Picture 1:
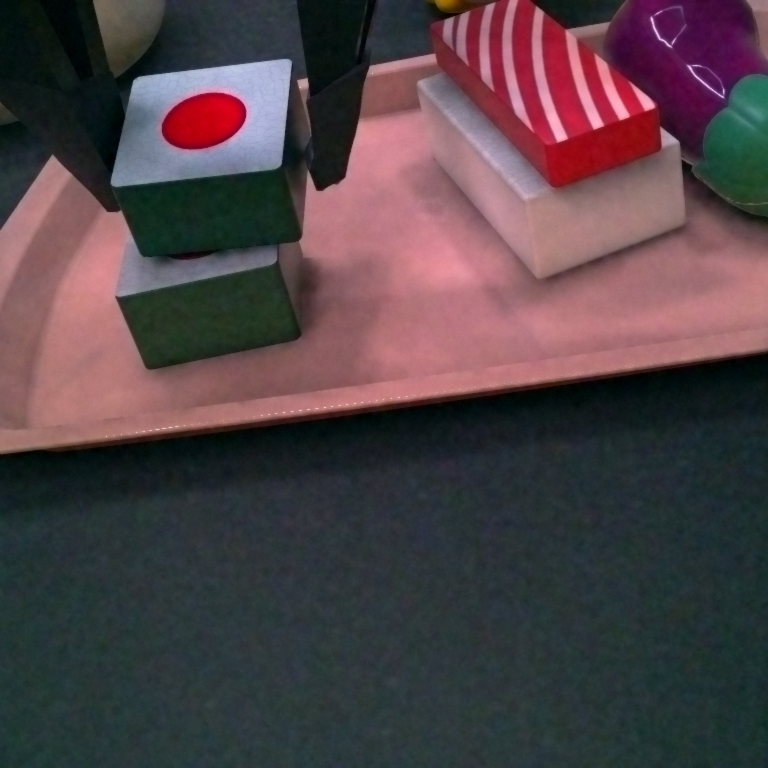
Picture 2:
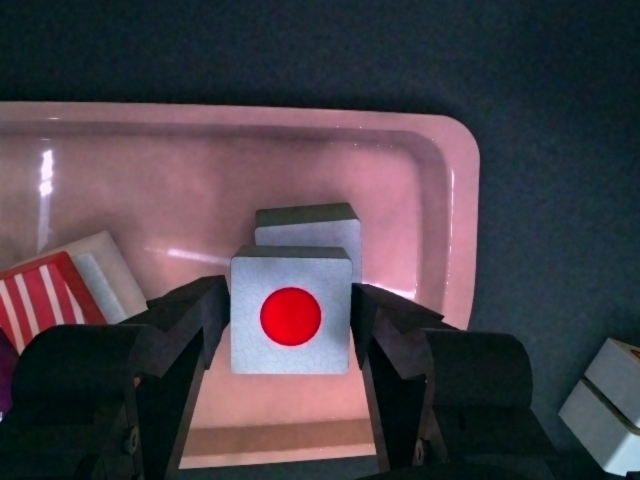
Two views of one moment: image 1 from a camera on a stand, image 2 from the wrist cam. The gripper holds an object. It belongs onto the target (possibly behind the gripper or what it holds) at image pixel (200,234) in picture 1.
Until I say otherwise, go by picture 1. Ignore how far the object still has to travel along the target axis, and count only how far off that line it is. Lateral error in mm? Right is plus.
9.0 mm

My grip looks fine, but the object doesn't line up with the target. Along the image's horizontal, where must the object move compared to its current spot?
To the left of it.

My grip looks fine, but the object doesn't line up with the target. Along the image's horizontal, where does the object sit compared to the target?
To the right of it.

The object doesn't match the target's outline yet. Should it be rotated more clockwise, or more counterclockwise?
It should be rotated more counterclockwise.

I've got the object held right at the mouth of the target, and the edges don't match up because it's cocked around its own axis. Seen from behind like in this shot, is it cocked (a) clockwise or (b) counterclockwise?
a

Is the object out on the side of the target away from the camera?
Yes

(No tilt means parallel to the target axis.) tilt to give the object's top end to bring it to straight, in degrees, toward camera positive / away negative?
-12°

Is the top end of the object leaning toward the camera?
Yes
